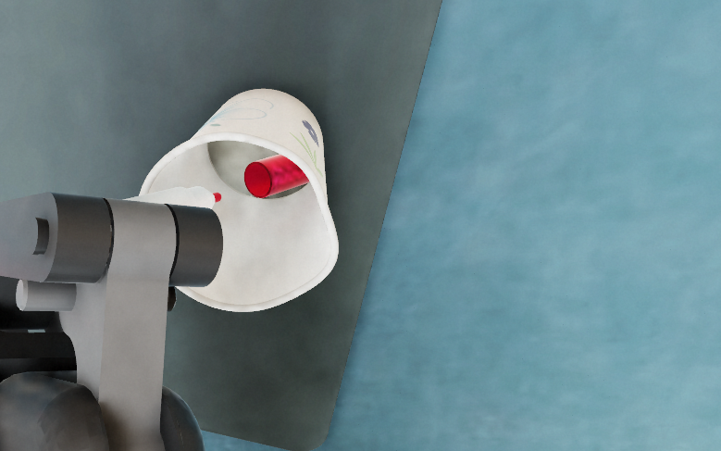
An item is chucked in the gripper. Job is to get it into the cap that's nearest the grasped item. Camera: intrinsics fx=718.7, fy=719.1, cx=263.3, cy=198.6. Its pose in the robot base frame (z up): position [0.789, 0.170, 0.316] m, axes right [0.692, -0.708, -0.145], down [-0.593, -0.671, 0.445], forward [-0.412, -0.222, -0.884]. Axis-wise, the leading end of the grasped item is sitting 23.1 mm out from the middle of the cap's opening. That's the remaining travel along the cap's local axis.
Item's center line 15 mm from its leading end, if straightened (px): (191, 205)
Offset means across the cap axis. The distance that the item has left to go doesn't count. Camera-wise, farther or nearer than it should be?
Farther
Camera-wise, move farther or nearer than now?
Nearer
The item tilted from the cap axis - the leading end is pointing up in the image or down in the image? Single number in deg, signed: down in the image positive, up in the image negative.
2
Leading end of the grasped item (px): (218, 196)
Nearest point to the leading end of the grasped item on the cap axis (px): (219, 192)
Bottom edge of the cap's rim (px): (262, 195)
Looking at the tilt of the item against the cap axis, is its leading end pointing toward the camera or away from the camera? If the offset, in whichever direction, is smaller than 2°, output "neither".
Away
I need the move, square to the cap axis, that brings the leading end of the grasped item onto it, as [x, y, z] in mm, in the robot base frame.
[1.6, 1.2, -0.1]
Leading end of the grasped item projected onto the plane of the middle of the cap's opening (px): (256, 184)
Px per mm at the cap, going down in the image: 2.4
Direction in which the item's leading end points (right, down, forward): [0.51, -0.15, 0.85]
